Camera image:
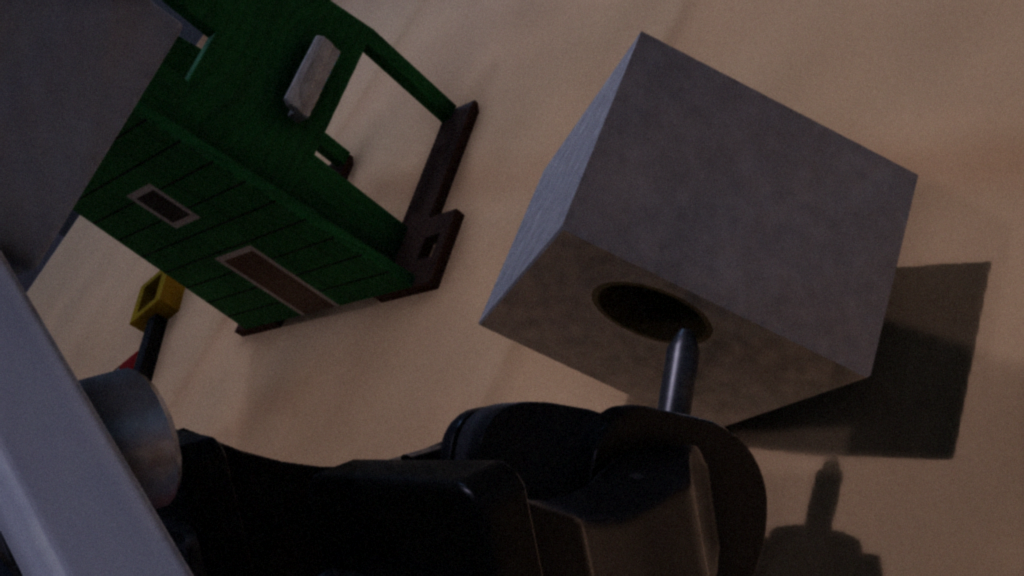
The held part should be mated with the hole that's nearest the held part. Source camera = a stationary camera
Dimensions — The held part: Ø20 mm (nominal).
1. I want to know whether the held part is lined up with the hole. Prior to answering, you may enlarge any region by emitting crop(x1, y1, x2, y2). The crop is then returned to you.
crop(530, 210, 860, 540)
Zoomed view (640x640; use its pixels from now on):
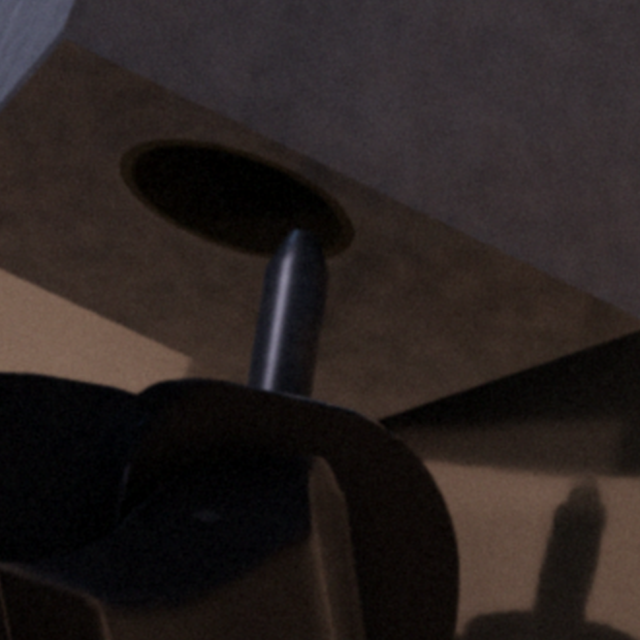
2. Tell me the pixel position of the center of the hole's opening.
[234, 202]
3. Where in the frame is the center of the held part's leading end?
[304, 231]
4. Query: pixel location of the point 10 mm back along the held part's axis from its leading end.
[288, 333]
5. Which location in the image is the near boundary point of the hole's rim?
[247, 158]
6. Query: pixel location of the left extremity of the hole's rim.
[131, 168]
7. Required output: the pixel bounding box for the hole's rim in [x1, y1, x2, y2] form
[131, 145, 341, 255]
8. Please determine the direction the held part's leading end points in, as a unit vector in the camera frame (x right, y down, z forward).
[0.20, -0.94, 0.28]
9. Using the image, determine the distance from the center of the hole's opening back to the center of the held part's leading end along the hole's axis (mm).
1.5
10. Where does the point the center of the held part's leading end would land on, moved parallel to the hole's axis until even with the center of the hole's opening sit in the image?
[308, 217]
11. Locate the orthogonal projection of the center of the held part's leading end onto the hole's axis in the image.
[230, 216]
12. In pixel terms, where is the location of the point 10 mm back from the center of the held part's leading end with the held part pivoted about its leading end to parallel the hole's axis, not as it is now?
[273, 325]
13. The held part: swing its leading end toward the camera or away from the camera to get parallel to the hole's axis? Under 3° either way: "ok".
away
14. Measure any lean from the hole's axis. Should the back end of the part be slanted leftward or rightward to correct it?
It should be slanted leftward.
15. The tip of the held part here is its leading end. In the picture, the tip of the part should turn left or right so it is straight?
right
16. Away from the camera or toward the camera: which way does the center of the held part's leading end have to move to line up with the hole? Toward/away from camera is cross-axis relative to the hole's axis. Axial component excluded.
away
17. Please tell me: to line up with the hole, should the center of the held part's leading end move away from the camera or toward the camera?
away
